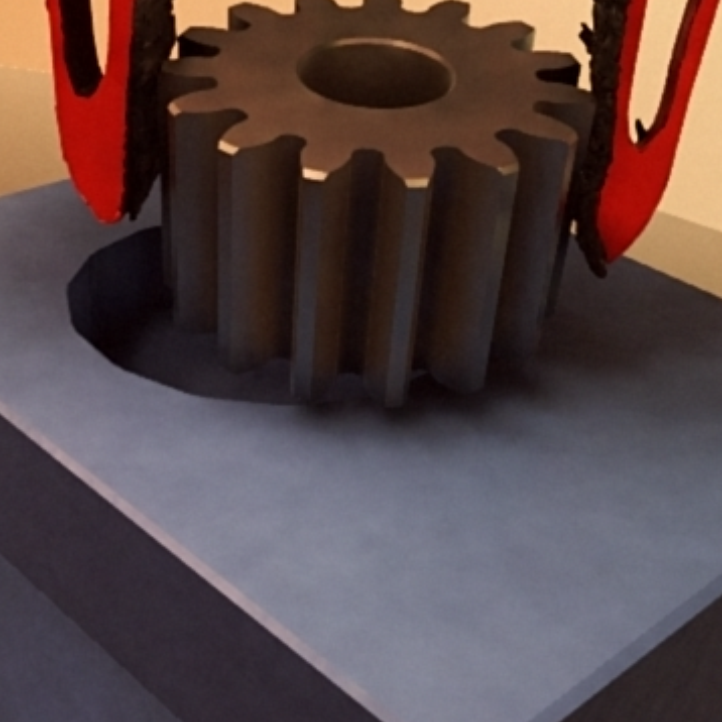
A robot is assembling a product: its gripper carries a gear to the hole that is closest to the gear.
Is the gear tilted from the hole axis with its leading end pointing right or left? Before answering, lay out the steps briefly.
Leading end at (358, 285)
20 mm back along its center line: (371, 120)
If it were straight, that would be at (377, 110)
The difference has a component of 5.5 px left
At about 9.94 px/mm, that's 5.5 / 9.94 = 0.6 mm
Its back end leans asin(0.6 / 20) = 2° that way, so its leading end points right
=> right
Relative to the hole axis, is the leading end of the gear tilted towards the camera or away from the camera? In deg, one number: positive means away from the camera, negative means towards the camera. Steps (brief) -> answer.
Leading end at (358, 285)
20 mm back along its center line: (371, 120)
If it were straight, that would be at (377, 110)
The difference has a component of 8.8 px towards the camera
At about 3.4 px/mm, that's 8.8 / 3.4 = 2.6 mm
Its back end leans asin(2.6 / 20) = 7° that way, so its leading end points away from the camera
=> 7
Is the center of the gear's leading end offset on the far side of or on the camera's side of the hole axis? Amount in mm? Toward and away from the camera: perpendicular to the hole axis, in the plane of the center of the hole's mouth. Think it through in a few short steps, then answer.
Leading end at (358, 285), hole at (265, 298)
Gap along the axis ≈ 3.9 mm
Pushed straight in, it lands at (354, 316)
Its miss has a component of 10.2 px towards the camera
Scale that way ≈ 4.22 px/mm
Offset = 10.2 / 4.22 = 2.4 mm
=> camera's side, 2.4 mm
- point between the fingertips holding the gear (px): (365, 190)
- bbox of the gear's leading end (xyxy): [167, 186, 551, 408]
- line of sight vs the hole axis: 62°
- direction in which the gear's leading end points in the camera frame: [-0.03, 0.79, 0.62]
